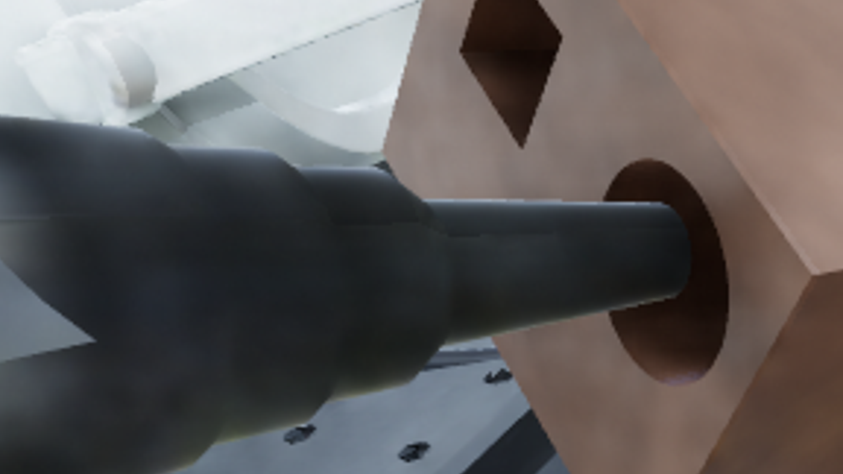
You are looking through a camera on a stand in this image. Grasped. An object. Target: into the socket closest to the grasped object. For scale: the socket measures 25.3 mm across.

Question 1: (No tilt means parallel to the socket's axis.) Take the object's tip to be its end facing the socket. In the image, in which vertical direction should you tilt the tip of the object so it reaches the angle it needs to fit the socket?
Up
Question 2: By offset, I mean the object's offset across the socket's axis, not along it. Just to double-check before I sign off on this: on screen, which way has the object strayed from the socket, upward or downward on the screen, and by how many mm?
Upward, 2.4 mm
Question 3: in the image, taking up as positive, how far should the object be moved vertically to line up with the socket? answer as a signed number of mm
-2.4 mm
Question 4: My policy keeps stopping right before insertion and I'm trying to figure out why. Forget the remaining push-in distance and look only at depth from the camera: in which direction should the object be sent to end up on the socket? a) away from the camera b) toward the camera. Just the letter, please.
a
